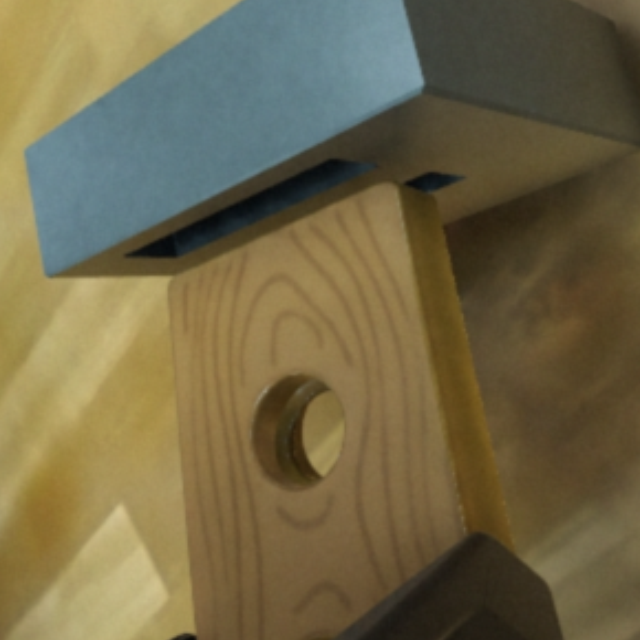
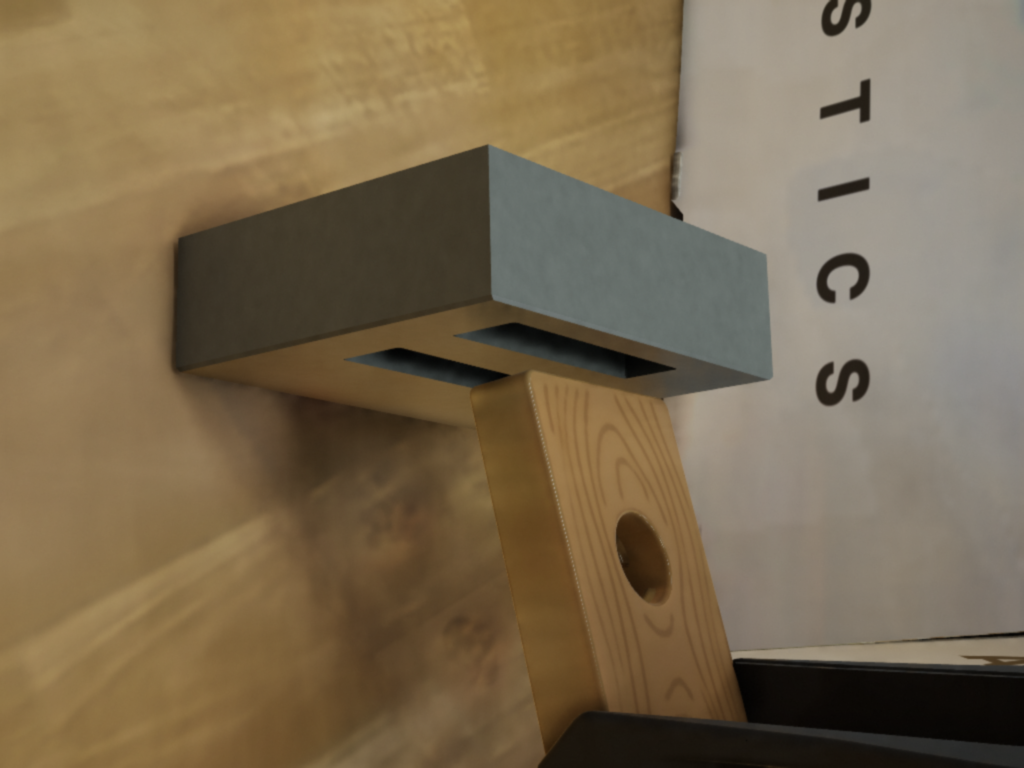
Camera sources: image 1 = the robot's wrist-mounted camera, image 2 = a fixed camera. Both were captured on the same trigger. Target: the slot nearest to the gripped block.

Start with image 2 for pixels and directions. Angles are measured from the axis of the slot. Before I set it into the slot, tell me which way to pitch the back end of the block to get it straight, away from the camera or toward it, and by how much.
Away from the camera by 3°

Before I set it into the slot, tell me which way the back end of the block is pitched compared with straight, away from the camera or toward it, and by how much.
Toward the camera by 3°

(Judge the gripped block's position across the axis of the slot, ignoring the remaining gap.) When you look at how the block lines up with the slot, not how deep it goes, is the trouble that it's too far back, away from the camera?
Yes

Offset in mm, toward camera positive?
-6 mm

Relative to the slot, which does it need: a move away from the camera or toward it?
toward

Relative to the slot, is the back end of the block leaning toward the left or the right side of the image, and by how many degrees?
Toward the right side, 11 degrees
